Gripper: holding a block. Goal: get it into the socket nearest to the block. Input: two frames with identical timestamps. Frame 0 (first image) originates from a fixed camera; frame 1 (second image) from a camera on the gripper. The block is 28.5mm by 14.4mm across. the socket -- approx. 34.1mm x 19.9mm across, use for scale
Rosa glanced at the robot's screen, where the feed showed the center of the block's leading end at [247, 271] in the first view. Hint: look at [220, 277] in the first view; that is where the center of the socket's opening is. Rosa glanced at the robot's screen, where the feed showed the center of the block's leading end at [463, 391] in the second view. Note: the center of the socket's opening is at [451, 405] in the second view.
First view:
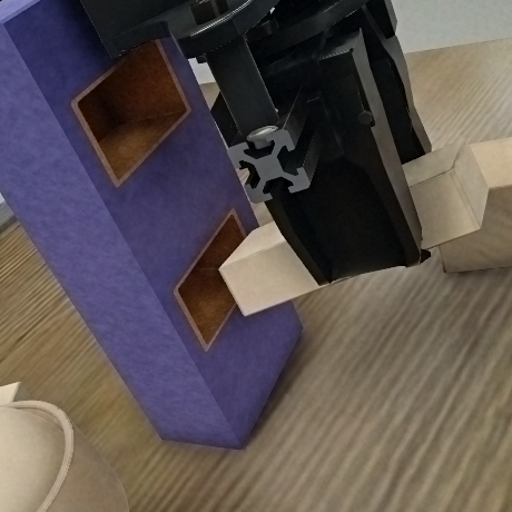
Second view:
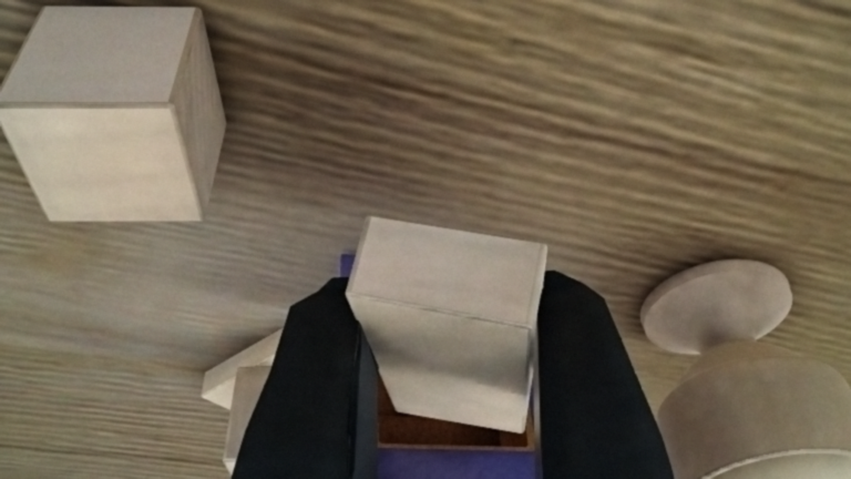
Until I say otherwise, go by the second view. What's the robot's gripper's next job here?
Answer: Tilt the block's tail end 8 degrees to the right and 16 degrees away from the viewer, pivoting on its leading end. Twist it 14 degrees anticlockwise, as seen from its tail end. Then slide it straight in.
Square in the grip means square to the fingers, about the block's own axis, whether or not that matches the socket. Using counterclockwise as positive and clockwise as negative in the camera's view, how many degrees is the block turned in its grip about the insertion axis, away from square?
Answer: -12°
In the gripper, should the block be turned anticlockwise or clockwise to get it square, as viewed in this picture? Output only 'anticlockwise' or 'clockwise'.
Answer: anticlockwise
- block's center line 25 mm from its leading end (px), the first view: [331, 237]
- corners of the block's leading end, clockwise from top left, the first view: [252, 229], [276, 273], [242, 319], [214, 270]
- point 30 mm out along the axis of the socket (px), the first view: [319, 273]
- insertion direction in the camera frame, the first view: [-0.83, 0.02, 0.56]
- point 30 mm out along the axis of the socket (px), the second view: [474, 331]
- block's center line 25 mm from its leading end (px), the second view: [457, 351]
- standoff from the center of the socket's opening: 10.2 mm
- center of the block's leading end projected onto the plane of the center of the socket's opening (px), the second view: [455, 414]
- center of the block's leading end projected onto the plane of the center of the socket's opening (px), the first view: [216, 273]
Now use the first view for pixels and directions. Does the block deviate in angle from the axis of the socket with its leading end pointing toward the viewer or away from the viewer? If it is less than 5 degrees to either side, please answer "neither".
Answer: neither
